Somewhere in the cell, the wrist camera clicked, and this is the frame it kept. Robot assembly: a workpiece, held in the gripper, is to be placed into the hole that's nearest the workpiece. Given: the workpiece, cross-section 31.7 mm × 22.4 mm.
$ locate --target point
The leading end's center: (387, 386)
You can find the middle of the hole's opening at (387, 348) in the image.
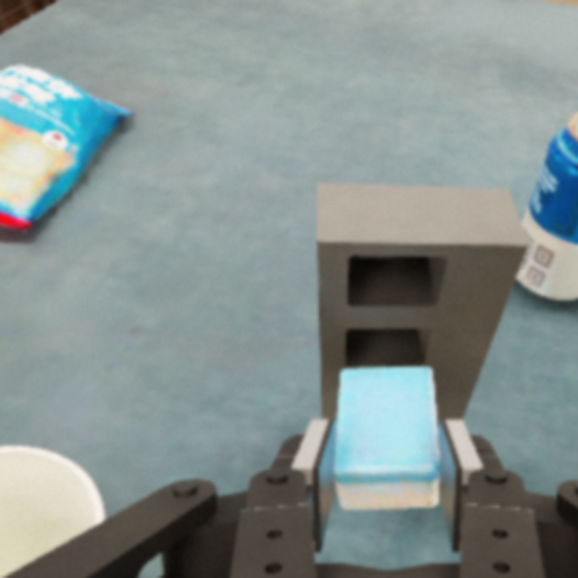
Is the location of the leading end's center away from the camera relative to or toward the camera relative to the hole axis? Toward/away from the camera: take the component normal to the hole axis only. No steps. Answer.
toward

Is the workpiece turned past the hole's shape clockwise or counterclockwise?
counterclockwise

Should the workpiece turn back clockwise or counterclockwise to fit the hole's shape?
clockwise

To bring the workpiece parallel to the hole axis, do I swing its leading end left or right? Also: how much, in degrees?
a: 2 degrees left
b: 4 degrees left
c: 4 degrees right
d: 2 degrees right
b

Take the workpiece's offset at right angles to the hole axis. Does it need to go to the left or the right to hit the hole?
right

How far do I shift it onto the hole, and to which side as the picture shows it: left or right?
1 mm to the right

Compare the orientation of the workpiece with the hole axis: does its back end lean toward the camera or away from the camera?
toward

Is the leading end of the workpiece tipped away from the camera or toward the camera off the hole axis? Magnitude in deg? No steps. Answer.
away, 7 degrees

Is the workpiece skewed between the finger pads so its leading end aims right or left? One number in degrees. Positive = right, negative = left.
0

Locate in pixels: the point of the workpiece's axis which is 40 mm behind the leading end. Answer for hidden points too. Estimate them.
(388, 484)

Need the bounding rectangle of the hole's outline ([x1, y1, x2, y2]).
[345, 328, 431, 366]

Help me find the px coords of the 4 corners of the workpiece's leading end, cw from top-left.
(340, 366), (431, 364), (430, 405), (346, 407)

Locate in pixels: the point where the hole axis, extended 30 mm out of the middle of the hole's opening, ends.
(393, 413)

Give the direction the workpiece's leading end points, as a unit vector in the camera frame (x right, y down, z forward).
[-0.01, -0.71, 0.71]

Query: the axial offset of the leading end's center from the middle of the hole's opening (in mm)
21 mm

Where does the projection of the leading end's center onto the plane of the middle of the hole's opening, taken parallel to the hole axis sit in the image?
(383, 341)

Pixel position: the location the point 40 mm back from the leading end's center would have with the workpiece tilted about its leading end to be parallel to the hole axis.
(397, 491)
